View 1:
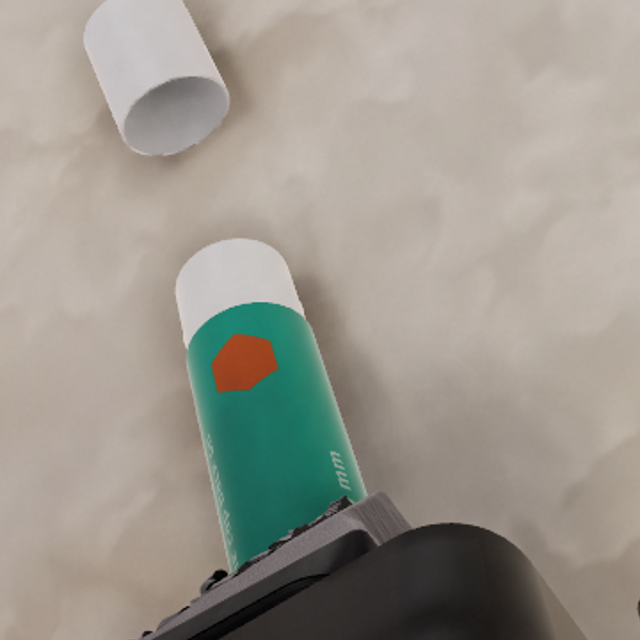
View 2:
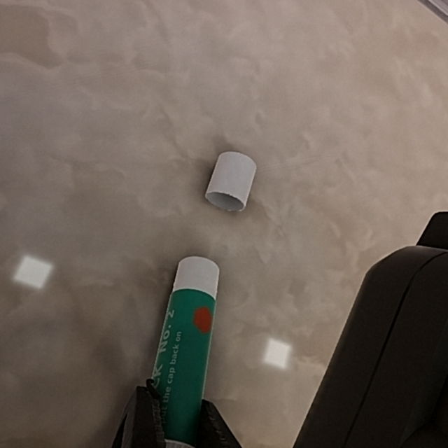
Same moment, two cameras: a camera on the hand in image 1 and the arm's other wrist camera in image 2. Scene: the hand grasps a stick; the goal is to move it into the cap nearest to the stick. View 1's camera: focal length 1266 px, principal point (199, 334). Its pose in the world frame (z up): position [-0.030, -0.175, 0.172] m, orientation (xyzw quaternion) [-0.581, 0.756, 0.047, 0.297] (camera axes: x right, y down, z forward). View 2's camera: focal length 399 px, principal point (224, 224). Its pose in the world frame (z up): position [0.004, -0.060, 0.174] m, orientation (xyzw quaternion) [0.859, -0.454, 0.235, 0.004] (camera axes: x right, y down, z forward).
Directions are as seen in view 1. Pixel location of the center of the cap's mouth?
(175, 116)
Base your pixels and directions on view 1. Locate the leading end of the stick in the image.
(232, 283)
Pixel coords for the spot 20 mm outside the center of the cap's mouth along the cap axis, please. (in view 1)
(217, 207)
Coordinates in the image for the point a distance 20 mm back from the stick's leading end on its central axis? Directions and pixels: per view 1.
(255, 371)
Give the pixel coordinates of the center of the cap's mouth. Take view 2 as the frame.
(224, 201)
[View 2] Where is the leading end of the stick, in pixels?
(199, 267)
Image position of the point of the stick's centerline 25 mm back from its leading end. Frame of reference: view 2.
(189, 320)
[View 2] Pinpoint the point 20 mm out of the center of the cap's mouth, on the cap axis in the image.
(212, 240)
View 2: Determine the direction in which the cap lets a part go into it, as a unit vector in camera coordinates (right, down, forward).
[0.29, -0.90, 0.34]
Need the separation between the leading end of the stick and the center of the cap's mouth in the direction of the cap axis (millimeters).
34.4
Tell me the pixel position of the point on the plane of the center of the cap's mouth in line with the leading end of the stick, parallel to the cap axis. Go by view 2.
(221, 198)
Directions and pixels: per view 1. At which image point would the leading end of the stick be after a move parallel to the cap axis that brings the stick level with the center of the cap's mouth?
(159, 121)
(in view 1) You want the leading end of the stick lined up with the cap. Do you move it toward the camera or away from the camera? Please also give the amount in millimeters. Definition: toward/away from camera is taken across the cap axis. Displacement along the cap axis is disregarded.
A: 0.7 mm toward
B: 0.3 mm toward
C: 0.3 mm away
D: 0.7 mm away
D
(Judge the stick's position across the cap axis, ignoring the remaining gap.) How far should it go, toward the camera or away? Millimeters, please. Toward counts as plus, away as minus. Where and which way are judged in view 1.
-0.7 mm
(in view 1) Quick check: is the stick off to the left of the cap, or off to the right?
It's off to the left.
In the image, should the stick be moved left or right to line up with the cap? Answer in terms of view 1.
Right
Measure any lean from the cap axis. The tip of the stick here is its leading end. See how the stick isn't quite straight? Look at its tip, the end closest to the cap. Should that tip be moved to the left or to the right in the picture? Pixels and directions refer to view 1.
Left
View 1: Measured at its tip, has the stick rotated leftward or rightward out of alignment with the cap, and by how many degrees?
Rightward, 6°
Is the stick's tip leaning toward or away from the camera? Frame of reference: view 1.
It's leaning away from the camera.
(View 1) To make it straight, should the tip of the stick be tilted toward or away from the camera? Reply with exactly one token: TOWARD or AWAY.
TOWARD
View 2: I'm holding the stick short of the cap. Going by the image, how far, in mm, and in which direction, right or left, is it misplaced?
1.9 mm, left
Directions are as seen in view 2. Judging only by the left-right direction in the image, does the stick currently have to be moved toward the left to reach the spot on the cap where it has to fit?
No
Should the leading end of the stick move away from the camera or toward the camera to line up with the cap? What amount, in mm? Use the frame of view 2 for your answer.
2.2 mm away
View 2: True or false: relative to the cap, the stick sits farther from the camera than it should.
False
